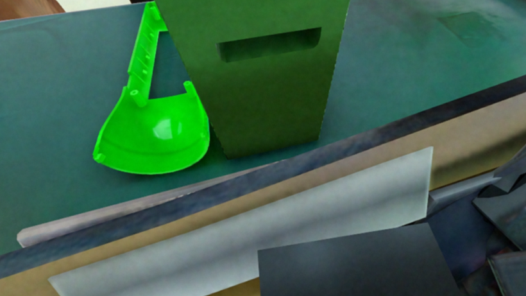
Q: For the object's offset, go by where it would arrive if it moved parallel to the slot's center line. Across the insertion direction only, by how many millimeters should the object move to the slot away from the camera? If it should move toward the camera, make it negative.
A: +3 mm
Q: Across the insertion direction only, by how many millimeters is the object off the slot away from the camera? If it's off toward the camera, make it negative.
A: -3 mm
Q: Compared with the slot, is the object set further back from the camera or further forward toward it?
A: Further forward
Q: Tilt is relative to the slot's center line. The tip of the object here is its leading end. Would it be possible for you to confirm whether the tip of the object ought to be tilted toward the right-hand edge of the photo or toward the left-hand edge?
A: It ought to be tilted toward the left-hand edge.
